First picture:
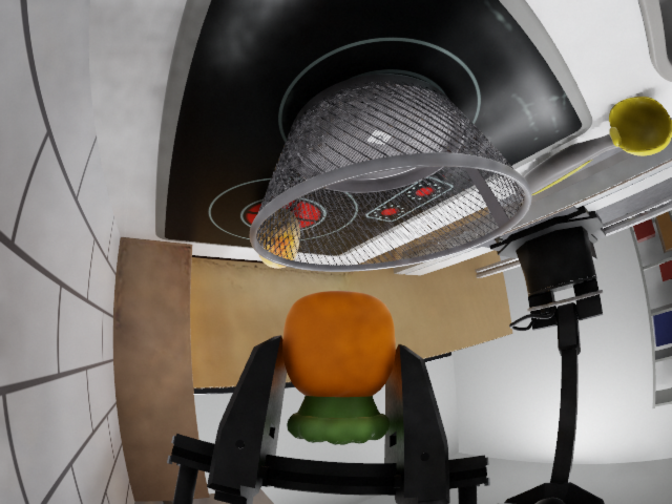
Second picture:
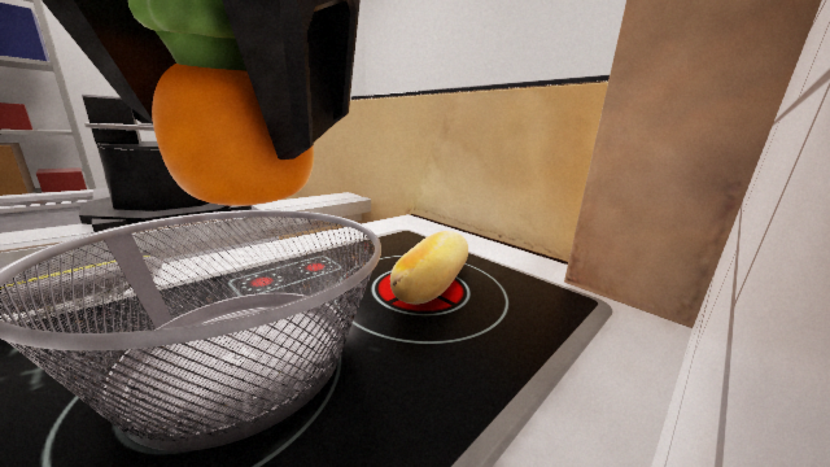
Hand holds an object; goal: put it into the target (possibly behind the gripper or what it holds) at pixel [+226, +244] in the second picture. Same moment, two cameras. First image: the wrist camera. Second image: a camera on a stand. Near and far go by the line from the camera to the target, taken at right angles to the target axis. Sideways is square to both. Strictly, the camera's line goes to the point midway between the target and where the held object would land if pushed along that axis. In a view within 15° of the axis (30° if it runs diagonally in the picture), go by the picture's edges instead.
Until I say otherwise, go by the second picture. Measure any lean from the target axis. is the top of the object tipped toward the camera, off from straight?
yes
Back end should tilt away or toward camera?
away
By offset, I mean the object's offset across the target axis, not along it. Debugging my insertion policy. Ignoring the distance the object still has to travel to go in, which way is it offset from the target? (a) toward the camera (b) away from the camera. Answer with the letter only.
a
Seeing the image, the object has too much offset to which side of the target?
The right
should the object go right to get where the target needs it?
no
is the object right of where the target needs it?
yes
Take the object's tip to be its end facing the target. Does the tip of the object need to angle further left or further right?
Further left
